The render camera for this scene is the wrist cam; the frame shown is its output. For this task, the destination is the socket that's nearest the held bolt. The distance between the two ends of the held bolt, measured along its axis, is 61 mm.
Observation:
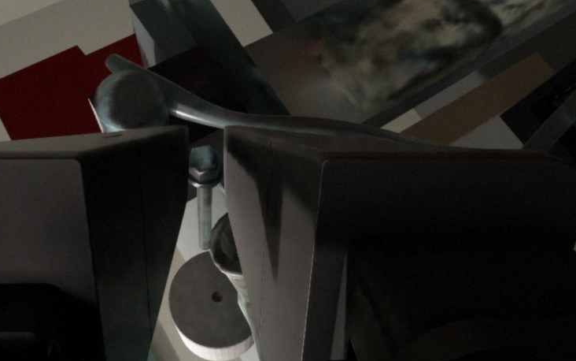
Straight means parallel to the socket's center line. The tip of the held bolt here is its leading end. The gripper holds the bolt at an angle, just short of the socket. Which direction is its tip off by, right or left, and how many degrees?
Left, 3.0 degrees
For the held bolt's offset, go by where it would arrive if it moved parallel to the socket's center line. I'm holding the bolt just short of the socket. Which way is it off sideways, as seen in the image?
Left.
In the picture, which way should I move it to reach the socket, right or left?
right
